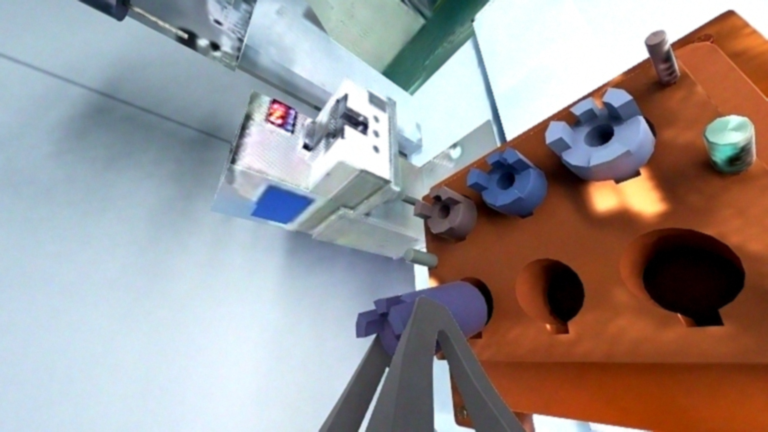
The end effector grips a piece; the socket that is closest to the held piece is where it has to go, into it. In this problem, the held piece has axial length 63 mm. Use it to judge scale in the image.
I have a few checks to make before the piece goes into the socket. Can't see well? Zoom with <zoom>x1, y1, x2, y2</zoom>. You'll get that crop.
<zoom>340, 210, 560, 430</zoom>
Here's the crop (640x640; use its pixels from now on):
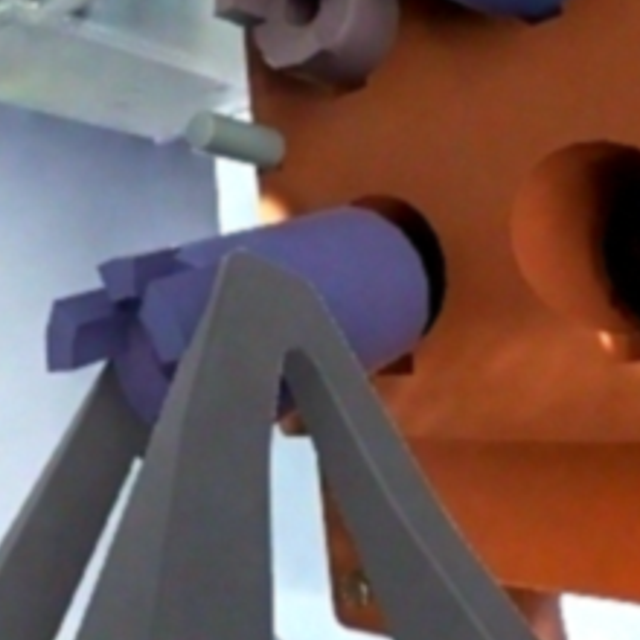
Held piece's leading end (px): (357, 281)
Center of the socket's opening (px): (380, 281)
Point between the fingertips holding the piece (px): (208, 312)
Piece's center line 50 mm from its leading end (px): (177, 347)
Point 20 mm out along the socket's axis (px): (312, 272)
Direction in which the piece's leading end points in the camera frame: [0.72, 0.04, 0.69]
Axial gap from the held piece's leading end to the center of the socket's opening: 7.0 mm
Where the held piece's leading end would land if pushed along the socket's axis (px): (380, 284)
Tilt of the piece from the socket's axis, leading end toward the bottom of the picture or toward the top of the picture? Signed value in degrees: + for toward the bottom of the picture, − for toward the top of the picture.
-14
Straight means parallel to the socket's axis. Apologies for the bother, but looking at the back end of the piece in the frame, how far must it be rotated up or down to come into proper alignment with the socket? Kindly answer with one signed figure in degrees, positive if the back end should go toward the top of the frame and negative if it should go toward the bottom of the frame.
+14°
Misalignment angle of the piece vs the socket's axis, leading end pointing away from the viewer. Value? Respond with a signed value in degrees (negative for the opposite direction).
7
